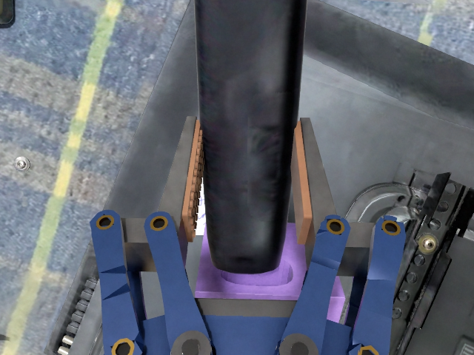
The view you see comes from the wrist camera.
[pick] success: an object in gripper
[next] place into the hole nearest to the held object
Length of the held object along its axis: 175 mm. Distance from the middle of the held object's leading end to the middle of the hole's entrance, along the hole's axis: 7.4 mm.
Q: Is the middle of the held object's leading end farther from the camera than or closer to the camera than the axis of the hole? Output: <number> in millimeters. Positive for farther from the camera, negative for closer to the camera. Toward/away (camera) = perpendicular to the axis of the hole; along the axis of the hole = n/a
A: -2.2
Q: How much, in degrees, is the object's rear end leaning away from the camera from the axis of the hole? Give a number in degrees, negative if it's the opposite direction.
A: -5
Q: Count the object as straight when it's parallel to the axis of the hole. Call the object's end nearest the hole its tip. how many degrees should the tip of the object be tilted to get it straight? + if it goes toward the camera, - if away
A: +5°
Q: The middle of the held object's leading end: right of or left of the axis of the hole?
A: left
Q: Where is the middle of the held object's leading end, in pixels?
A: (245, 263)
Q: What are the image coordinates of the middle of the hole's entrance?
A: (256, 270)
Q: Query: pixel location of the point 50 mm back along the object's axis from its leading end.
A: (246, 200)
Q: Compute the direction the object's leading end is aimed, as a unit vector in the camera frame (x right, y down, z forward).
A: [0.00, 0.81, 0.58]
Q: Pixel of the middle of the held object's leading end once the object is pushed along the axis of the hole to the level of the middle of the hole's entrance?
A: (245, 271)
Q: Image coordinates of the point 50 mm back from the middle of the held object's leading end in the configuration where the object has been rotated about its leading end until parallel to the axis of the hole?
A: (250, 196)
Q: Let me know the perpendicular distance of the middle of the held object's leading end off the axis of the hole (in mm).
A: 7.4 mm
